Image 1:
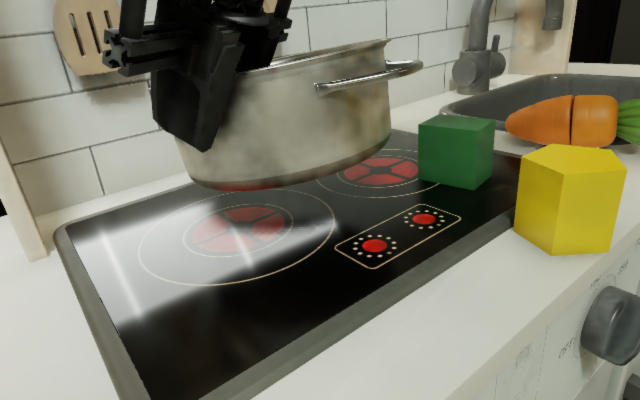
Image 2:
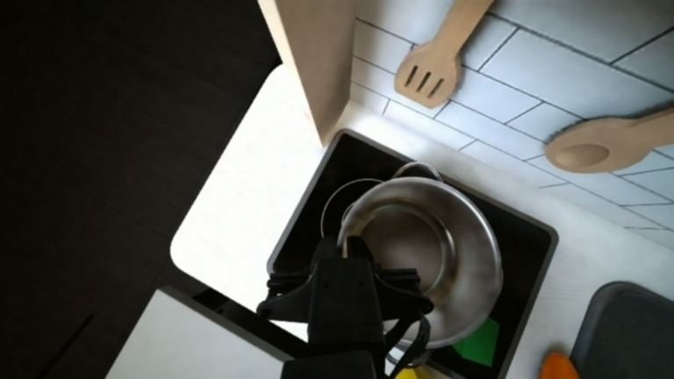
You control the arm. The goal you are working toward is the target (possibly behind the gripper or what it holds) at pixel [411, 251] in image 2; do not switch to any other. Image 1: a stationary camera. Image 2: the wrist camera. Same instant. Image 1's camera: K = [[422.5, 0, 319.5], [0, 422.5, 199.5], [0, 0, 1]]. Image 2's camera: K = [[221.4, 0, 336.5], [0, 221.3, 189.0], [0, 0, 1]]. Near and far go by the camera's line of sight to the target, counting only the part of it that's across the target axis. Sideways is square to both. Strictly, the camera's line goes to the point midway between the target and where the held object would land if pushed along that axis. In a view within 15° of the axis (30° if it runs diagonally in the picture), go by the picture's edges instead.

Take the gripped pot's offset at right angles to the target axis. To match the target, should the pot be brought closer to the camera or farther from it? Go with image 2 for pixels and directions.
Farther
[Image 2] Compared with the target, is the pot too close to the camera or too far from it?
Too close
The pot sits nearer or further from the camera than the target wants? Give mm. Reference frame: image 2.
Nearer, 21.0 mm.
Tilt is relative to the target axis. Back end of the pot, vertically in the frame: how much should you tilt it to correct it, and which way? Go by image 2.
6.5°, down
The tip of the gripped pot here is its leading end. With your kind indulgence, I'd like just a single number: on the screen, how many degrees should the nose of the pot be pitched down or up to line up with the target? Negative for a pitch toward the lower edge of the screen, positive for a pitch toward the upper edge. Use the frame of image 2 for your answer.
+6.5°
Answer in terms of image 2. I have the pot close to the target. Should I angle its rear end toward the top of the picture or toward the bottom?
Bottom
